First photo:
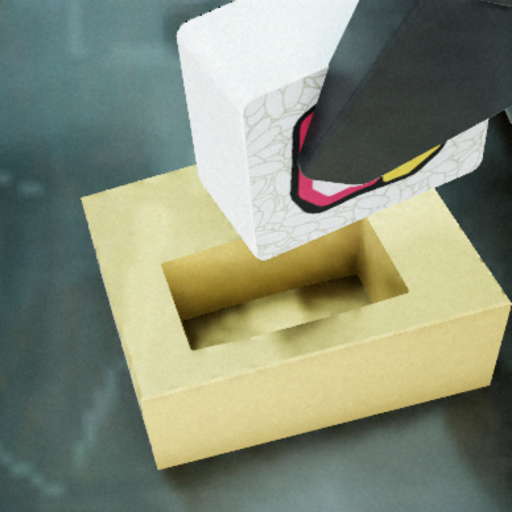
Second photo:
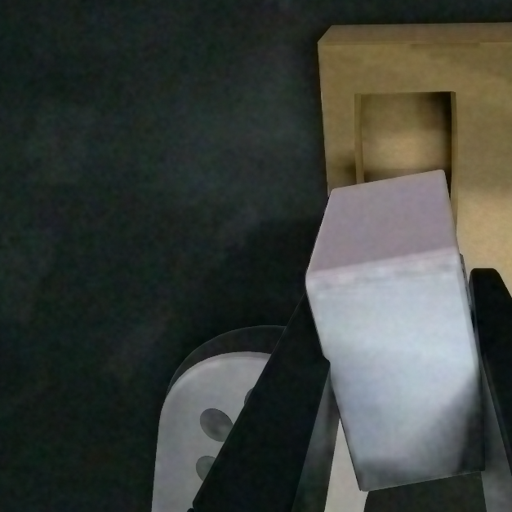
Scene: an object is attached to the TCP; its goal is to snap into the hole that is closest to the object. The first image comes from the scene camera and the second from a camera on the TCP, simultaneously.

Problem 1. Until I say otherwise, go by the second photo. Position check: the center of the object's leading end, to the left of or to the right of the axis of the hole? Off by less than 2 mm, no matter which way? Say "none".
none
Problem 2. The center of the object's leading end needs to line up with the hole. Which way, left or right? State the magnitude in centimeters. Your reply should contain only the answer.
0.0 cm
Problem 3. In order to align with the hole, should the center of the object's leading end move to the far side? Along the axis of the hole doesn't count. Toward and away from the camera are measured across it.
No
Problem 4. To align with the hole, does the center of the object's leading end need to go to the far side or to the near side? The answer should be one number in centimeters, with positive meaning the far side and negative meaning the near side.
-0.9
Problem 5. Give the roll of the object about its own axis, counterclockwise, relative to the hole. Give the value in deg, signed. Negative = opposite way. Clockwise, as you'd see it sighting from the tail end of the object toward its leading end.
9
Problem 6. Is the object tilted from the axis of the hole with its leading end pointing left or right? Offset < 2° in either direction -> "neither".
neither
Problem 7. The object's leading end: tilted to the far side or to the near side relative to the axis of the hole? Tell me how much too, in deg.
Far side, 1°
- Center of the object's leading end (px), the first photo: (333, 176)
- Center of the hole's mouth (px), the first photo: (278, 277)
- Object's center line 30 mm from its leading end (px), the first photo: (332, 13)
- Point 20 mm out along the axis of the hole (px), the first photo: (275, 196)
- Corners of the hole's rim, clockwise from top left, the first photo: (159, 261), (360, 205), (411, 294), (191, 353)
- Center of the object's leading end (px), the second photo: (406, 265)
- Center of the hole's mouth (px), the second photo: (407, 175)
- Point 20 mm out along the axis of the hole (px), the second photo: (407, 218)
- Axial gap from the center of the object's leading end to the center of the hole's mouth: 2.1 cm
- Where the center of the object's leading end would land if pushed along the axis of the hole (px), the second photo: (406, 213)
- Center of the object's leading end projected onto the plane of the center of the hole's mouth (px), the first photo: (331, 264)
